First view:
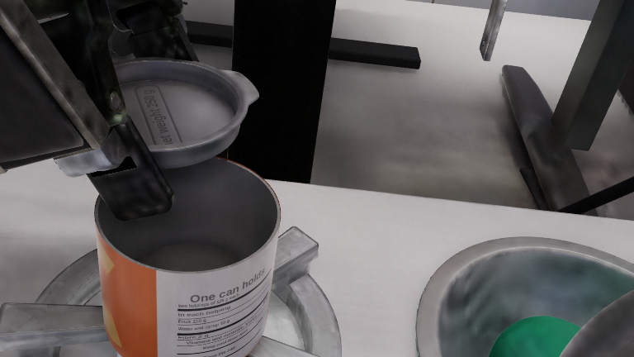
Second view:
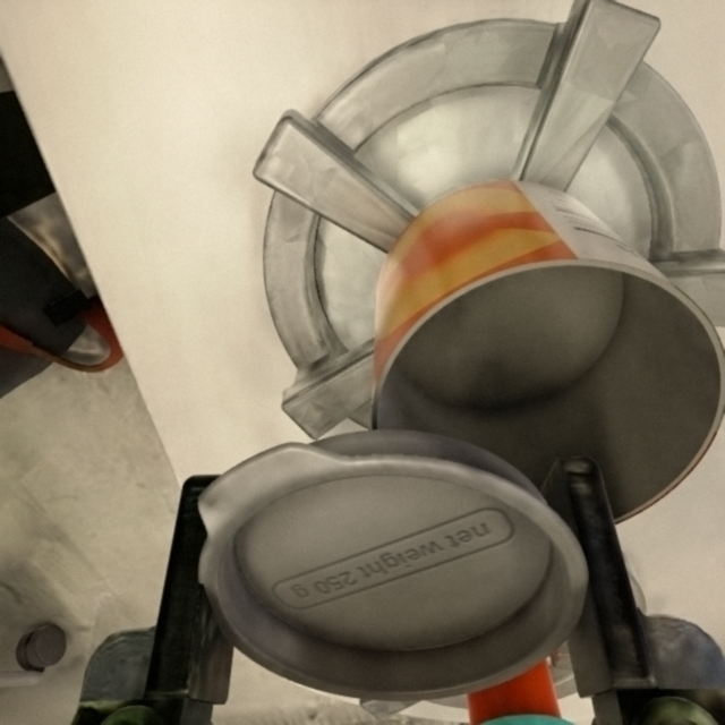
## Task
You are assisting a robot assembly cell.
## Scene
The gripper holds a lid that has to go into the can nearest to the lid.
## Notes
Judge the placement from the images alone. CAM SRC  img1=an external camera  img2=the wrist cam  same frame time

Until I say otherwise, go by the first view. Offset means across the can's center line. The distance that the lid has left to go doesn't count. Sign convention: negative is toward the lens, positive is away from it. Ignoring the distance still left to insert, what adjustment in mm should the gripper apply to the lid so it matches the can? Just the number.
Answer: -33.2
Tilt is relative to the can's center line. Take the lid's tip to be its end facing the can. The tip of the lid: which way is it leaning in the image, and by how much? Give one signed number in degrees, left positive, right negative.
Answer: -2°
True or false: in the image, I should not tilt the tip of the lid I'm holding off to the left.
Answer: False
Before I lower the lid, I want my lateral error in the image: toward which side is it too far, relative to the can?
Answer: The left.
